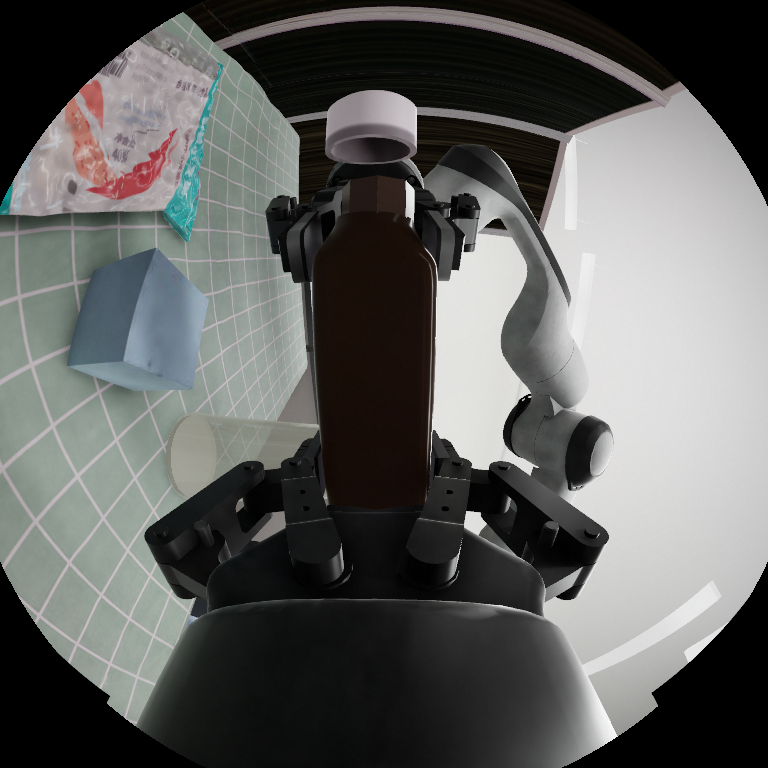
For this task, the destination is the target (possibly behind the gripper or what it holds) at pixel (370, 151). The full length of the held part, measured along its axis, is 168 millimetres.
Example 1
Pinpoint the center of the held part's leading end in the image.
(378, 188)
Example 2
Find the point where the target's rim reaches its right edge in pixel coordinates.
(410, 151)
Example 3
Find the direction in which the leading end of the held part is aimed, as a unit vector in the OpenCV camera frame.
[0.01, -0.95, -0.30]
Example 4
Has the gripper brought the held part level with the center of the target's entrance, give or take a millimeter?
No
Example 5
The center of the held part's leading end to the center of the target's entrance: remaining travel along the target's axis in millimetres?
15.6 mm
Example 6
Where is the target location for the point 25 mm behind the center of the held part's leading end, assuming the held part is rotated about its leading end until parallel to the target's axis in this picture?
(378, 243)
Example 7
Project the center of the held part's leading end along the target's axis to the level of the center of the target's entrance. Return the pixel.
(378, 156)
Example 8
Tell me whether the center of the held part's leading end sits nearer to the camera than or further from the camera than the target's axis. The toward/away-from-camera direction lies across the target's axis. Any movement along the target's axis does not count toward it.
Further
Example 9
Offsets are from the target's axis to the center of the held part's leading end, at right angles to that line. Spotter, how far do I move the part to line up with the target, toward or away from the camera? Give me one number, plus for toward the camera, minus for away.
+7.2 mm
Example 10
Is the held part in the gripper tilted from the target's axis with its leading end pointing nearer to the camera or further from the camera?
Further
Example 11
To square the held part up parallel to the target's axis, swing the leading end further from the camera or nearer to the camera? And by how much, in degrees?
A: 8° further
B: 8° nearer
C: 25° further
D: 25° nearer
B
